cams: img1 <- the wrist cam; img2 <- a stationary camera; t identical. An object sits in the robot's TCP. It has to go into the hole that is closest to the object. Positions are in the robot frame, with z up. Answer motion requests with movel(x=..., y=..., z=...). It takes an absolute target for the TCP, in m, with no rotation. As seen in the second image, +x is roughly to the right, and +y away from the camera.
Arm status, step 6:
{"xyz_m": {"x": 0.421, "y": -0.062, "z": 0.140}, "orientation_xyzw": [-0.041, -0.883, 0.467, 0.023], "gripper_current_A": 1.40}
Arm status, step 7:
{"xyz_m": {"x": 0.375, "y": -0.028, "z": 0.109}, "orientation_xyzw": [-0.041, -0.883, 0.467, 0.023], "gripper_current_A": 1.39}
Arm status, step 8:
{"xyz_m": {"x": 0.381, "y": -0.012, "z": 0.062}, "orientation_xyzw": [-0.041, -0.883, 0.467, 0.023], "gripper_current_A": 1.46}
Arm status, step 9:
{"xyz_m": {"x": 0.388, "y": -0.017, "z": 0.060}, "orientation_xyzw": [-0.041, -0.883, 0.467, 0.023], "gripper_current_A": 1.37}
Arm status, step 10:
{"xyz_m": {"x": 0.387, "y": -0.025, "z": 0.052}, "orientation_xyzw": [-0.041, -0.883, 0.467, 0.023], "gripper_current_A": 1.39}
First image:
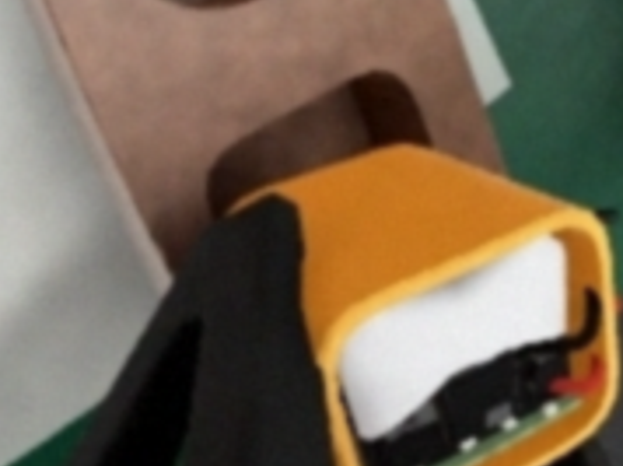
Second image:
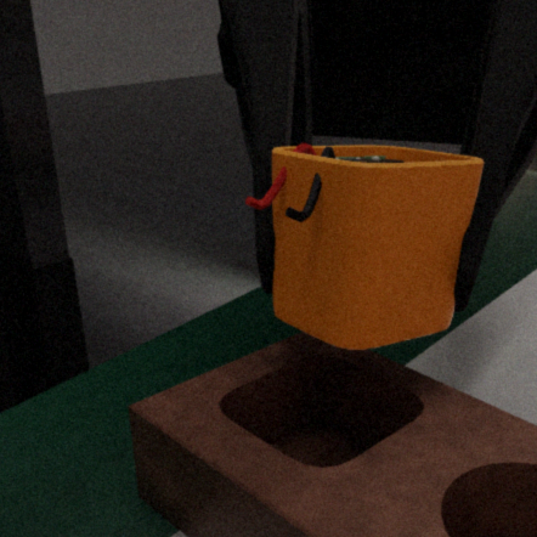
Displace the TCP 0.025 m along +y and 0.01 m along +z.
movel(x=0.387, y=0.000, z=0.062)
